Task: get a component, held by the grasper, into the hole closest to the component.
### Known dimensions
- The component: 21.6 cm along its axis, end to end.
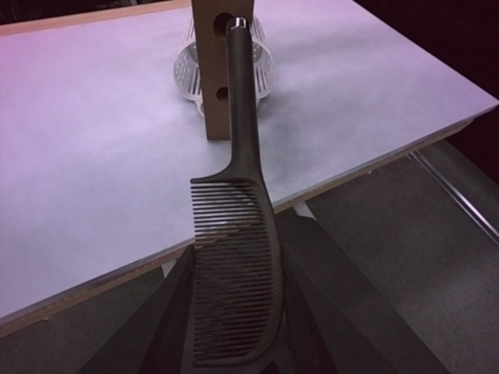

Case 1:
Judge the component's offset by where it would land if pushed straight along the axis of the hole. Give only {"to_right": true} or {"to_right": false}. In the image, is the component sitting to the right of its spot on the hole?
{"to_right": true}

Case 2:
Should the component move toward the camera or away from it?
away

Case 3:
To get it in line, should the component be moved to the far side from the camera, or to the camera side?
To the far side from the camera, 9 mm.

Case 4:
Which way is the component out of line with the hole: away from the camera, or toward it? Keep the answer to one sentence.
It is out of line toward the camera.

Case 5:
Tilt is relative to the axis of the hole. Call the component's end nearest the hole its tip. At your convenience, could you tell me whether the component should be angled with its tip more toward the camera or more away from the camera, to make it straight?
Away

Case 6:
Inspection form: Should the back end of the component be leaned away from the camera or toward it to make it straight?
The back end should be leaned 16° toward the camera.

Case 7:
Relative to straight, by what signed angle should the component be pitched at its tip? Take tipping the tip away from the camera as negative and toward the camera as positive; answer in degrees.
-16°
